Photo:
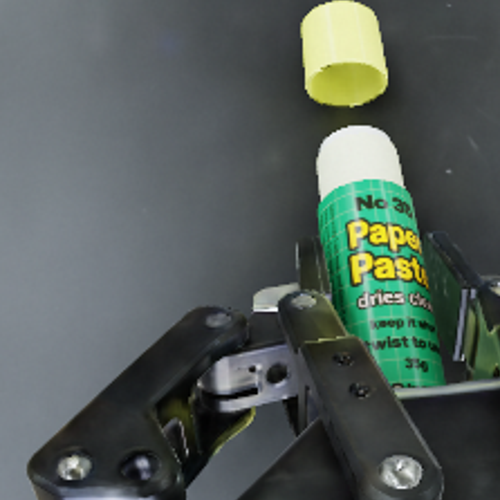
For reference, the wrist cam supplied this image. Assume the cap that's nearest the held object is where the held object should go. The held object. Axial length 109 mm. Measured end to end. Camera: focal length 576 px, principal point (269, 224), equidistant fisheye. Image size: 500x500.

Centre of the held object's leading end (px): (355, 149)
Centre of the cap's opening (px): (347, 84)
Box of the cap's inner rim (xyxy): [310, 63, 384, 104]
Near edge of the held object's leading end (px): (352, 124)
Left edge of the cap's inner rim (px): (309, 89)
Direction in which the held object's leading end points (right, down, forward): [-0.03, -0.82, 0.56]
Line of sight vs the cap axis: 56°
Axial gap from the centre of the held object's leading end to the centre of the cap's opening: 29.4 mm
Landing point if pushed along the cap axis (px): (346, 79)
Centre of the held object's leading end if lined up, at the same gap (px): (355, 154)

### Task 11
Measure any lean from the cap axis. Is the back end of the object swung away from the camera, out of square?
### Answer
No

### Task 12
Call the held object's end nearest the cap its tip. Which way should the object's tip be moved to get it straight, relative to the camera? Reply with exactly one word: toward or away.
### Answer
toward

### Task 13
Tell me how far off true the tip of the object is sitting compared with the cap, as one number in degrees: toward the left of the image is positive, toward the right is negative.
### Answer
2°

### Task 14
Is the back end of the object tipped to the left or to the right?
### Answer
right

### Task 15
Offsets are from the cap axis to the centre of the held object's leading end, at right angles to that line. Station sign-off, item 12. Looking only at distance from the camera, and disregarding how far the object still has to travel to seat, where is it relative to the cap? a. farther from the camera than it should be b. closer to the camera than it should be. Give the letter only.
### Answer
b

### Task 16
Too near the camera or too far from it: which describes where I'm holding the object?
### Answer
Too near the camera.
